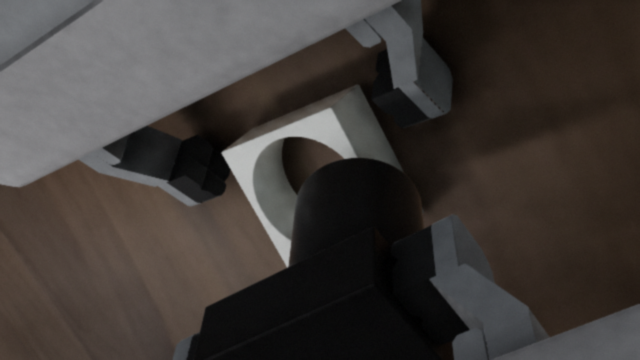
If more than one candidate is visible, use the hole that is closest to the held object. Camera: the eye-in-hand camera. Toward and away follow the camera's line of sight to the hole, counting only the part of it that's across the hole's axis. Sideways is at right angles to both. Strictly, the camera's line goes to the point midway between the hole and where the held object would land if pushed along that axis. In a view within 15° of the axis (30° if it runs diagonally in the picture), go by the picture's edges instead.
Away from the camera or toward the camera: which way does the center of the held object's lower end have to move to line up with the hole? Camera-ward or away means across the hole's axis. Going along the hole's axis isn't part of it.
away

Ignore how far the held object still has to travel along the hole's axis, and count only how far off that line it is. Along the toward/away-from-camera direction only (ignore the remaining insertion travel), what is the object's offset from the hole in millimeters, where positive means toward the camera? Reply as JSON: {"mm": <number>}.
{"mm": 20}

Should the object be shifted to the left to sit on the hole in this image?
Yes

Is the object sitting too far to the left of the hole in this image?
No

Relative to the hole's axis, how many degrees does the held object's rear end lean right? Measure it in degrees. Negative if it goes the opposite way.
23
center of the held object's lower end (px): (358, 208)
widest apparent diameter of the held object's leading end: 126 px
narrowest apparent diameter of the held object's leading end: 98 px
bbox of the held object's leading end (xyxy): [295, 156, 421, 255]
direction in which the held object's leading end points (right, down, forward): [0.04, -0.59, 0.80]
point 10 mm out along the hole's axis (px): (293, 211)
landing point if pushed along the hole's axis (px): (375, 188)
